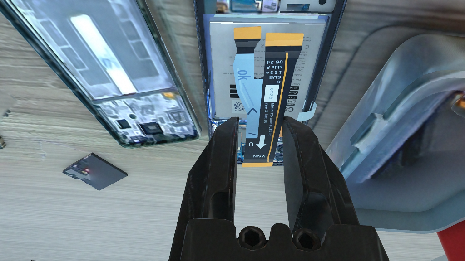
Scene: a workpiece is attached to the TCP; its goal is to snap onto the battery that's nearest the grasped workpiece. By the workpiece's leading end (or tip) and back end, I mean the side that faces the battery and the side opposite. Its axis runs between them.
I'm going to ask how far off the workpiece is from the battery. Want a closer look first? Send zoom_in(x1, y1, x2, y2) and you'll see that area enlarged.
zoom_in(130, 0, 380, 250)
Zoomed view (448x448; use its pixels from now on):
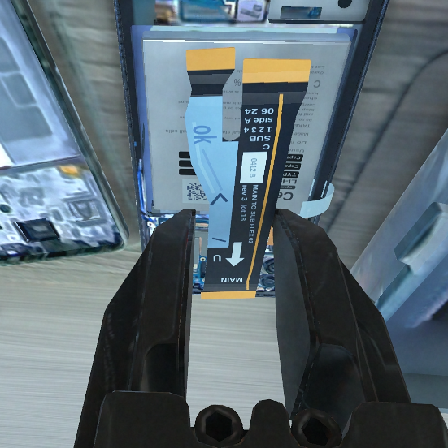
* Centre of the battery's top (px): [236, 140]
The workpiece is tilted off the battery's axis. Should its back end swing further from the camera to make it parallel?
No
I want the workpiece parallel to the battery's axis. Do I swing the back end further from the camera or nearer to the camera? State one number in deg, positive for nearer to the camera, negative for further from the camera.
3
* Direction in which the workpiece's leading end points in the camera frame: [0.04, -0.78, 0.62]
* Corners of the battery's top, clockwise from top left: [139, 37], [353, 38], [306, 213], [154, 210]
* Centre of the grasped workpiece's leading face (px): [240, 209]
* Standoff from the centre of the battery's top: 0.0401 m
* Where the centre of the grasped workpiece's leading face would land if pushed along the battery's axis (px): [235, 123]
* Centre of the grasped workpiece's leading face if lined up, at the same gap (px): [241, 226]
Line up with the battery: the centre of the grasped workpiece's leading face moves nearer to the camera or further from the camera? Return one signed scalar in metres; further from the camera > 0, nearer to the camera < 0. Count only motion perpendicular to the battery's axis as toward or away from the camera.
0.0066
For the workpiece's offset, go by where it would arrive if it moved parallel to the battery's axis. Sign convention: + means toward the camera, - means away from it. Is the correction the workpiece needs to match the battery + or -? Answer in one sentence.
The correction is -.
